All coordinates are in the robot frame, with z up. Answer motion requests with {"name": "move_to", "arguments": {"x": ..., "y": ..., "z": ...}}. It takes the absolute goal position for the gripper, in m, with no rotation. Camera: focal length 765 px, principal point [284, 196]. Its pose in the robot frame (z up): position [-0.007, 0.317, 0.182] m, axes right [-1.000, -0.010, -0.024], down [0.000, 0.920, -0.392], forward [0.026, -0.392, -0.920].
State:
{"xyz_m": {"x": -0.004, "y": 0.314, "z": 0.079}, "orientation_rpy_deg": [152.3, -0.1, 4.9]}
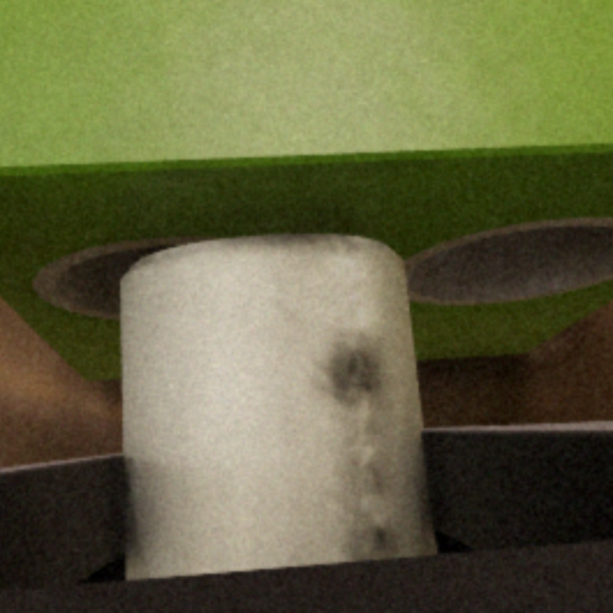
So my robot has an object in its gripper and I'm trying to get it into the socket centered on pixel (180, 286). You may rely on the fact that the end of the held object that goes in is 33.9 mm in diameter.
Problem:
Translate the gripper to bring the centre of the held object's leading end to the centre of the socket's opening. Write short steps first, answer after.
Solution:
Now at {"x": -0.004, "y": 0.314, "z": 0.079}
Move by {"x": 0.013, "y": -0.002, "z": -0.017}
x: -0.004 + 0.013 = 0.009
y: 0.314 - 0.002 = 0.312
z: 0.079 - 0.017 = 0.062
So: {"name": "move_to", "arguments": {"x": 0.009, "y": 0.312, "z": 0.062}}
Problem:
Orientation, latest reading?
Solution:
[152.3, -0.1, 4.9]
